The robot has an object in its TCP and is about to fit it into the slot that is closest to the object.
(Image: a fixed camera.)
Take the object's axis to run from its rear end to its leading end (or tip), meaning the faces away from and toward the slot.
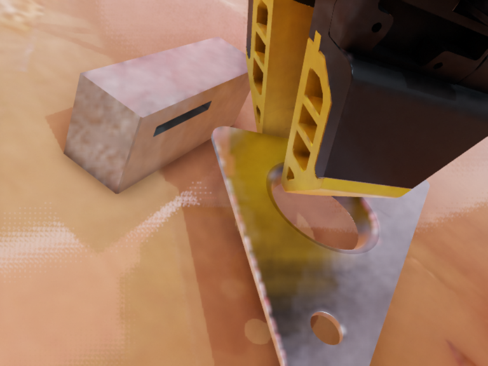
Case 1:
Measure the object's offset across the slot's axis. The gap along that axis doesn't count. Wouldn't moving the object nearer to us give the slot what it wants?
Yes
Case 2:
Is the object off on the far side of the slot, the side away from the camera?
Yes
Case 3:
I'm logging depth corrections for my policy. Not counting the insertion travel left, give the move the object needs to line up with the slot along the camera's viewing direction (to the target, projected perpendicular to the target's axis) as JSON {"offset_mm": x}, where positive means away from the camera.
{"offset_mm": -3.1}
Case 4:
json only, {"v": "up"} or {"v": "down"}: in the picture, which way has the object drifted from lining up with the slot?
{"v": "up"}
